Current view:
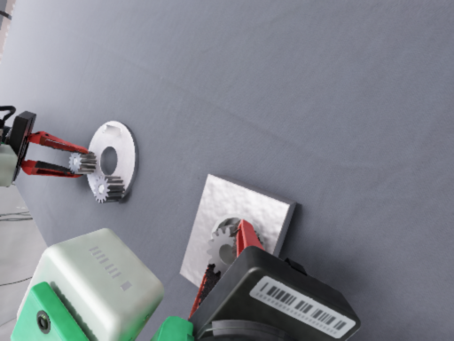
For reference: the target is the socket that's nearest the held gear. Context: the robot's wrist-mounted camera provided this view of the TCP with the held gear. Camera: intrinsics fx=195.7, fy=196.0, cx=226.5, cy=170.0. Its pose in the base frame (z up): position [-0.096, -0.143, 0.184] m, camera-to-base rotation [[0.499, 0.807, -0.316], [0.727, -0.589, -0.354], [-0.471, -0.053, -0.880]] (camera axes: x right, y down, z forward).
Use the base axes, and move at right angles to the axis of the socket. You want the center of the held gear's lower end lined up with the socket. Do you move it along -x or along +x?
-x
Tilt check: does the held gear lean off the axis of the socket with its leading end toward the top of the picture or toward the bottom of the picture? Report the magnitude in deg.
down, 2 degrees
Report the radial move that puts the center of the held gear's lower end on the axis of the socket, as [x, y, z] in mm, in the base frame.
[-5.2, -6.1, 0.0]
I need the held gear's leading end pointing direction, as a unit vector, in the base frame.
[0.08, 0.06, -0.99]
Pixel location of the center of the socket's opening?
(236,243)
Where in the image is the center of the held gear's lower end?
(242,246)
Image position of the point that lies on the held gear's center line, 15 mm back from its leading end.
(233,251)
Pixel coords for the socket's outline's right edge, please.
(261,247)
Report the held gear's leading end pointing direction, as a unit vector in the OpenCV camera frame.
[0.55, 0.08, 0.83]
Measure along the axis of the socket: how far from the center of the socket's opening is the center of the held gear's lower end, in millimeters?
3.0 mm
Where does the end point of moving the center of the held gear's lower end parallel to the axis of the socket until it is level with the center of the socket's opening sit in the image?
(243,245)
